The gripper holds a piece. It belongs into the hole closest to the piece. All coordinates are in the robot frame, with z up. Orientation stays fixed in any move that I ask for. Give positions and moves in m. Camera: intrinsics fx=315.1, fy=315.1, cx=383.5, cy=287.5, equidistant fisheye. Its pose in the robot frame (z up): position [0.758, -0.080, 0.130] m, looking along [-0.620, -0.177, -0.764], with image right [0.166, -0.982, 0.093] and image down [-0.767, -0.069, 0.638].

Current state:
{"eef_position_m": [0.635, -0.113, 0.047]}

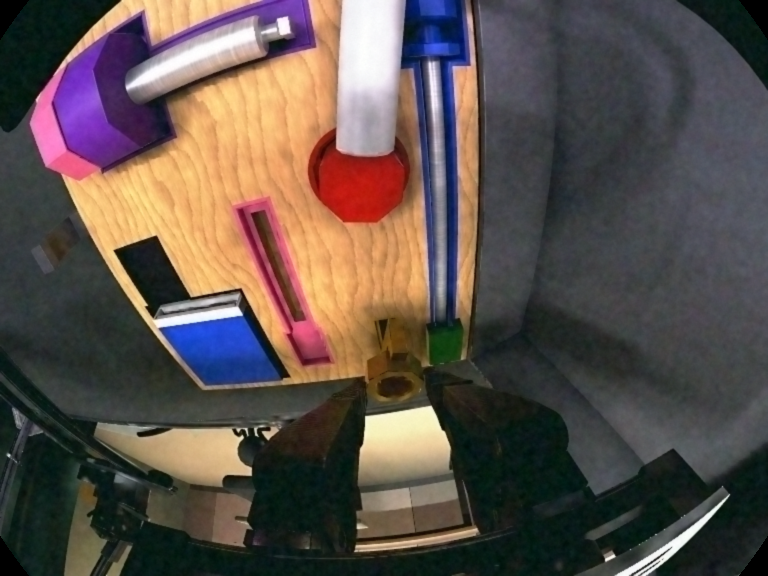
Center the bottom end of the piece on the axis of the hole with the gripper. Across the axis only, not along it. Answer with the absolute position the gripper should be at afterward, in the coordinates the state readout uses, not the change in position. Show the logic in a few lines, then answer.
Now at [0.635, -0.113, 0.047]
Move by [-0.003, -0.001, 0.000]
x: 0.635 - 0.003 = 0.632
y: -0.113 - 0.001 = -0.114
z: 0.047 + 0.000 = 0.047
So: [0.632, -0.114, 0.047]
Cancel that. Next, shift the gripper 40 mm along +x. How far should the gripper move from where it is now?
[0.040, 0.000, 0.000]
